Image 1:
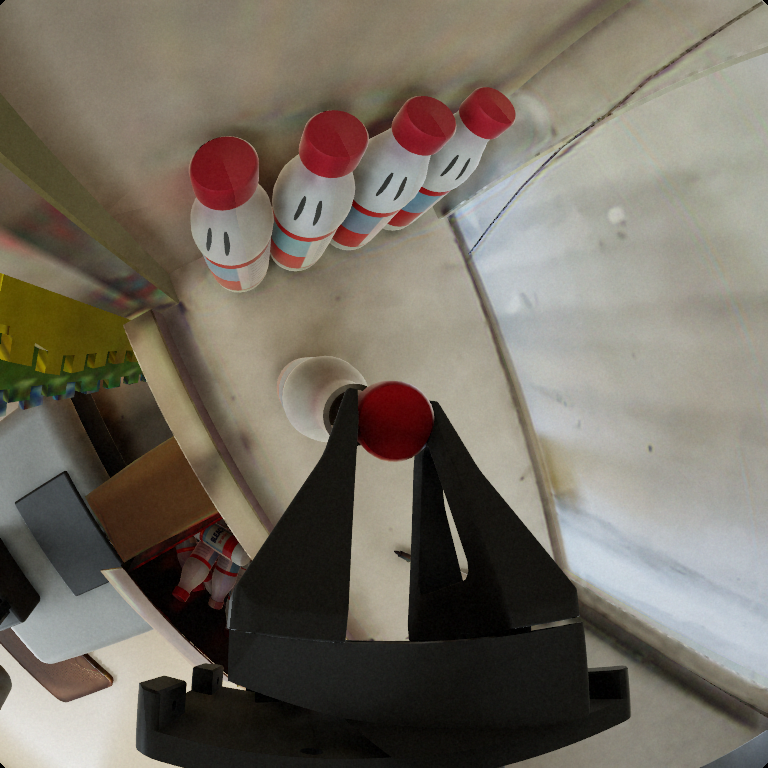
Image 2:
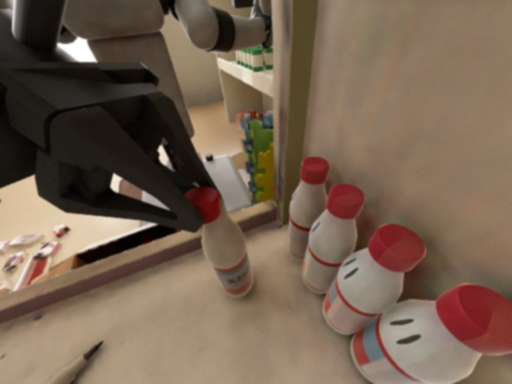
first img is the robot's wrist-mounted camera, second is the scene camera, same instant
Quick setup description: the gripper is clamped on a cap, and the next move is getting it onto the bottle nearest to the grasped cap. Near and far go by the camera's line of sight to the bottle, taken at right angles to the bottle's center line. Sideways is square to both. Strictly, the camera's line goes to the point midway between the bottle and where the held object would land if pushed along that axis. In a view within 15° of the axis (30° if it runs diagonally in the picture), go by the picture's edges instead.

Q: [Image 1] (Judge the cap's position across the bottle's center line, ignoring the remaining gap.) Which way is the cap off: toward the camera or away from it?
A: Away from the camera, 9.9 mm.
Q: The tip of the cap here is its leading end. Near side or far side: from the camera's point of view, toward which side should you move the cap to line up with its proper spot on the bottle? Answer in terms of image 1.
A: Near side
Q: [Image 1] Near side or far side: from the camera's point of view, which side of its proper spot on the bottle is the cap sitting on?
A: Far side
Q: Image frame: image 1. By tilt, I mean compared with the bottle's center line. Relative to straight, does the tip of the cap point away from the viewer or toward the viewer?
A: away
